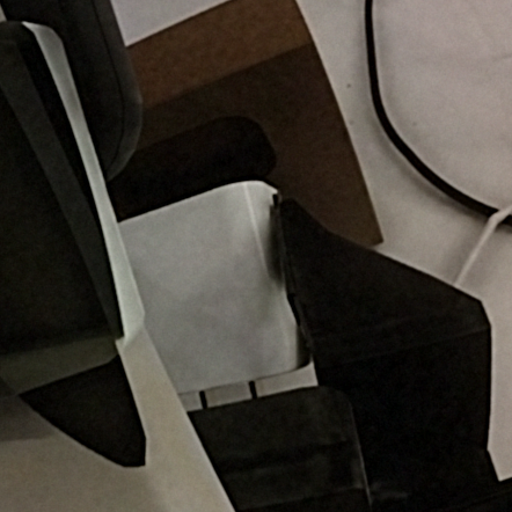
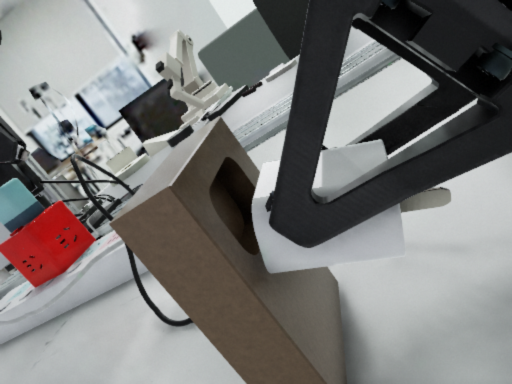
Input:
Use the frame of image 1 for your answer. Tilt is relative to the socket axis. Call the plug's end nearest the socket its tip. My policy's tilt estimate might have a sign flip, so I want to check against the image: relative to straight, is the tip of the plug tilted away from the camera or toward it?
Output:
The tip is tilted toward the camera.

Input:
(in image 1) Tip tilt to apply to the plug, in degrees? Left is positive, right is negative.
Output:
-5°

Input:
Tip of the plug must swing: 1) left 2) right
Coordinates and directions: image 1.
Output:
2

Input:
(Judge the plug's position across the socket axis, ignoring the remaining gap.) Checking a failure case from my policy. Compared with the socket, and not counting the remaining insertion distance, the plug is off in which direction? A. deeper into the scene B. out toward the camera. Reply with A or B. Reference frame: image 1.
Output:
A
